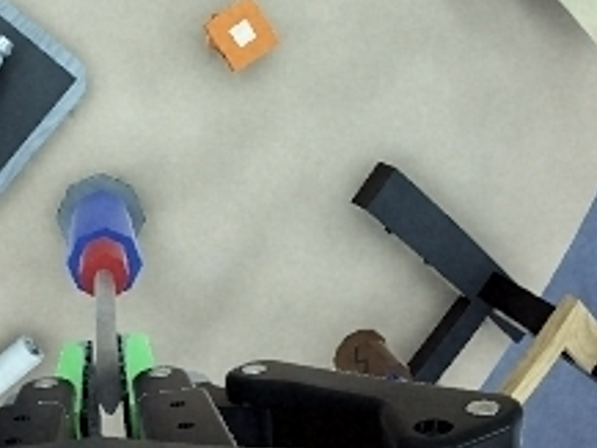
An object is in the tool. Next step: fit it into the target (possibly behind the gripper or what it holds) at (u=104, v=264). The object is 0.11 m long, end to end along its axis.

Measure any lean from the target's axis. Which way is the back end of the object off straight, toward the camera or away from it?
Away from the camera, by 2°.

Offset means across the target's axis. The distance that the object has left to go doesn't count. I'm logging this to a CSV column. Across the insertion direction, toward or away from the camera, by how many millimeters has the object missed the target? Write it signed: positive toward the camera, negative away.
4.1

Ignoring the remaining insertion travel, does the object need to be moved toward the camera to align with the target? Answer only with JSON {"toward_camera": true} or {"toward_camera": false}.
{"toward_camera": false}

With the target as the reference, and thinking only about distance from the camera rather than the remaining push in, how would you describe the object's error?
Closer to the camera than the target
